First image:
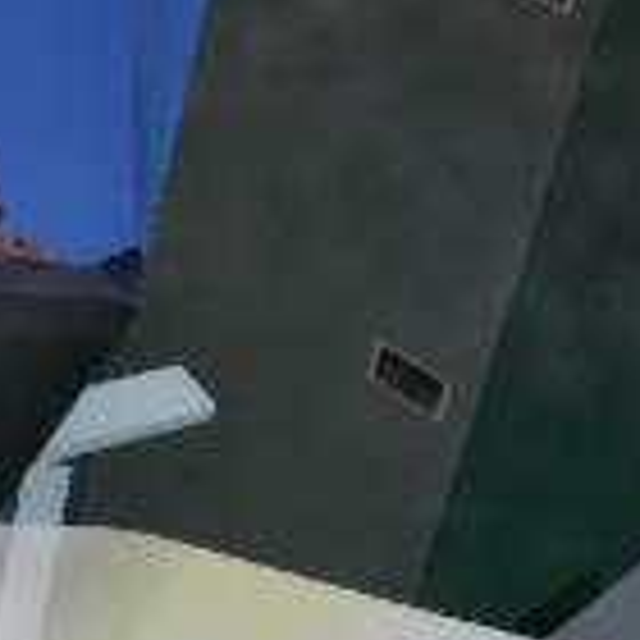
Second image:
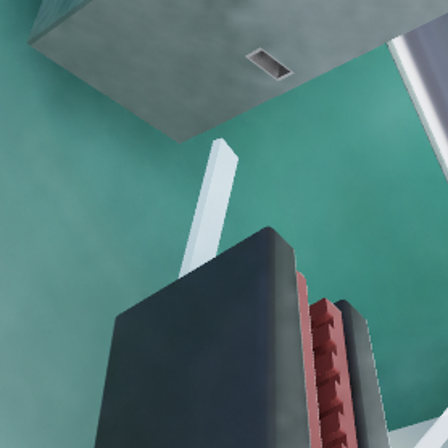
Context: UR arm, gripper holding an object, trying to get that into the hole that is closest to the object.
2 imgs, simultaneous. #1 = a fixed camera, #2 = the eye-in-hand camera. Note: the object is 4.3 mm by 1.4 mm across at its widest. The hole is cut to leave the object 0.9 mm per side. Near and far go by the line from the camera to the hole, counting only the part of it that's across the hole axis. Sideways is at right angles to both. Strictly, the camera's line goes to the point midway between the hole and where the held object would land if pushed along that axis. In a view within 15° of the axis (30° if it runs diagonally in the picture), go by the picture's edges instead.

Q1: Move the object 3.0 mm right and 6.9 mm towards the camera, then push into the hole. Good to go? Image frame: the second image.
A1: Not yet. That move goes the wrong way. Tilt the object's rear end 11 degrees away from the camera, pivoting on its leading end. Roll it 15 degrees counterclockwise, as seen from its rear end. Shift the object 3.0 mm right and 6.9 mm away from the camera. Then slide it straight in.

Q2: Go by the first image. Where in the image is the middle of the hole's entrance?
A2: (408, 381)

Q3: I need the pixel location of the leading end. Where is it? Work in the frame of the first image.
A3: (193, 392)

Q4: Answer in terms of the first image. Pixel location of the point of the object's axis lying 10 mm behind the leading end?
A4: (105, 414)

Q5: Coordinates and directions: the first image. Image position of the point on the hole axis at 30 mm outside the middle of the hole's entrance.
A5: (171, 528)

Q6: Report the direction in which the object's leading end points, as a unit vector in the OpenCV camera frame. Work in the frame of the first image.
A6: [0.61, -0.21, 0.77]

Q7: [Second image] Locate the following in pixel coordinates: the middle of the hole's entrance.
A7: (269, 64)

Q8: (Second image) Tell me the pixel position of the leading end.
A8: (226, 149)

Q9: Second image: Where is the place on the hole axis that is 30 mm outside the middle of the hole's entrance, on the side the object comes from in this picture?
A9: (225, 233)

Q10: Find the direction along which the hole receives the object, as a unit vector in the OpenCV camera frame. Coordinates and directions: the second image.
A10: [0.21, -0.88, 0.42]

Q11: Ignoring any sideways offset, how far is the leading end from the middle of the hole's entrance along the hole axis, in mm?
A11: 20.9 mm

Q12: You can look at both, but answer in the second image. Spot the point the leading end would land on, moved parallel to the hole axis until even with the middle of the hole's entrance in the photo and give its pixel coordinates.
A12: (257, 31)

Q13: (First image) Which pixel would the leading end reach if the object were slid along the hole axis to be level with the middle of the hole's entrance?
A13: (357, 297)

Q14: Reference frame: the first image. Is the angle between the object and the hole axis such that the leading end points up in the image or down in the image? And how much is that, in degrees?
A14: 10 degrees down
